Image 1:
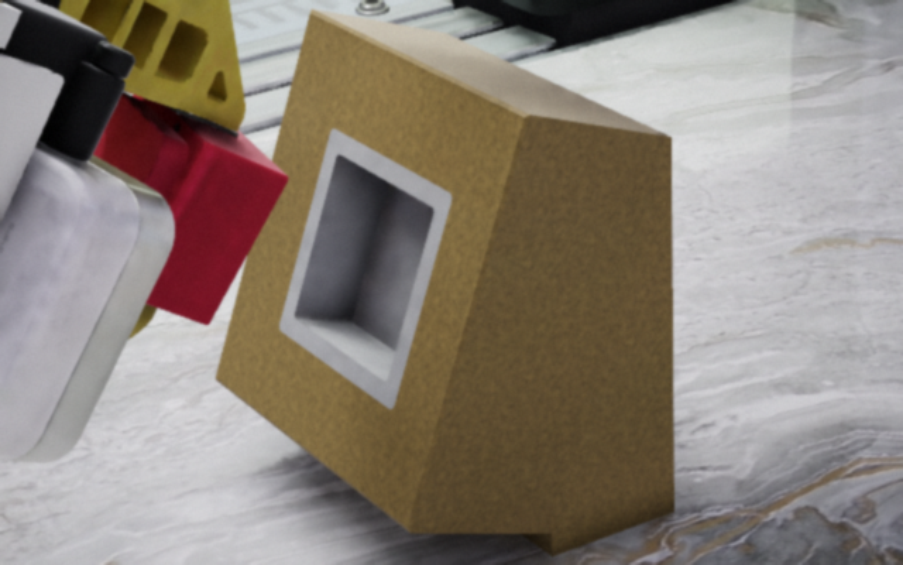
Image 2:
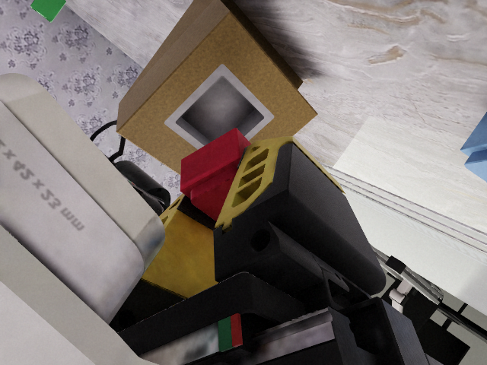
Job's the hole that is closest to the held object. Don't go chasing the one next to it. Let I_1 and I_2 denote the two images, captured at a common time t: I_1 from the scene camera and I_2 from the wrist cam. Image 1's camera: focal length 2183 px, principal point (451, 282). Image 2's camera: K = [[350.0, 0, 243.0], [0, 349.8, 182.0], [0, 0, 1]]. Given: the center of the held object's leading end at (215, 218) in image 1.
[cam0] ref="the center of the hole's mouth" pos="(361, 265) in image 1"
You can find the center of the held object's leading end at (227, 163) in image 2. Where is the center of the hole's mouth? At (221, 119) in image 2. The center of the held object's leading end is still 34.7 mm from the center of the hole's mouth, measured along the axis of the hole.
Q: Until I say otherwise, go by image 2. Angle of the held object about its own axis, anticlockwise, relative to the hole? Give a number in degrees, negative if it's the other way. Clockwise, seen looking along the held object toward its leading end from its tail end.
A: -5.9
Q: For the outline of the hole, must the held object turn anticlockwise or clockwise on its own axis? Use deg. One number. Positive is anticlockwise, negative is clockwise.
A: 5.9
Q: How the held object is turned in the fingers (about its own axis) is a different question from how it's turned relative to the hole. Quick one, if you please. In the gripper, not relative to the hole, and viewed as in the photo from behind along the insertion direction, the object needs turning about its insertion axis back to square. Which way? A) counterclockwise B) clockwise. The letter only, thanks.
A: A
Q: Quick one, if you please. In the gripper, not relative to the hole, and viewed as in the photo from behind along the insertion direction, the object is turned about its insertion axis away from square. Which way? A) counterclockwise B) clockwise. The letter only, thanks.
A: B
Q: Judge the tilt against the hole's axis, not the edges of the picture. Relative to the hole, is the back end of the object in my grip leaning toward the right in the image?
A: No
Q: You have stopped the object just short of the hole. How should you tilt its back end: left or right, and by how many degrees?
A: Right, 10.2°
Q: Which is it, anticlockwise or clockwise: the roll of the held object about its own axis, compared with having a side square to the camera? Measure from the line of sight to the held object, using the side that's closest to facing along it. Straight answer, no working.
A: anticlockwise
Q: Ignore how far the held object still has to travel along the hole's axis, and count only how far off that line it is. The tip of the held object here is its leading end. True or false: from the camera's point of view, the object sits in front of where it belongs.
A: False
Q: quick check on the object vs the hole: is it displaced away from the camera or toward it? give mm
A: away from the camera, 4 mm
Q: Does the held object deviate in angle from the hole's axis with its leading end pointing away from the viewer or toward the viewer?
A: toward
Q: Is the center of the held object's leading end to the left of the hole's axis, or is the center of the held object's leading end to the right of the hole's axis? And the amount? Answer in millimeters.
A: left, 5 mm
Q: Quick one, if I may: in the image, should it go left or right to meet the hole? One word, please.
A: right
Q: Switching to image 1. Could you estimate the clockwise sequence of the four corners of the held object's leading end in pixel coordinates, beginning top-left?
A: (222, 114), (290, 178), (208, 327), (145, 256)
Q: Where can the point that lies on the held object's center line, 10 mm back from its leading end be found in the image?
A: (172, 201)
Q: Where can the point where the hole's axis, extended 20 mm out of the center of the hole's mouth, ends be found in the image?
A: (277, 257)
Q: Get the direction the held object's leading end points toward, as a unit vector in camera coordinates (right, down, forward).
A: [0.73, 0.30, 0.61]
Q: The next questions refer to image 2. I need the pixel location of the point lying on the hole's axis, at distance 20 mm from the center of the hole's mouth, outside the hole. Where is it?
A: (228, 137)
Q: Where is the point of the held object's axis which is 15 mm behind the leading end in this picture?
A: (229, 186)
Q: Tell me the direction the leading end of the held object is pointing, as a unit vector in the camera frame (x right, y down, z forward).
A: [-0.10, -0.75, 0.66]
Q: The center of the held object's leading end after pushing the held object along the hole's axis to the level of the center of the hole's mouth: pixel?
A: (215, 128)
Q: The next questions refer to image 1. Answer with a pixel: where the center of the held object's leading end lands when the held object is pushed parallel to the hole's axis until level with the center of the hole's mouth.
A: (365, 234)
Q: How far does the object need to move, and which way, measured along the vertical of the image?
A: 6 mm toward the bottom
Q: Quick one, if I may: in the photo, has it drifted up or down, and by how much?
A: Up, 6 mm
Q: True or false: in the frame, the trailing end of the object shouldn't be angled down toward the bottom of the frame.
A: False
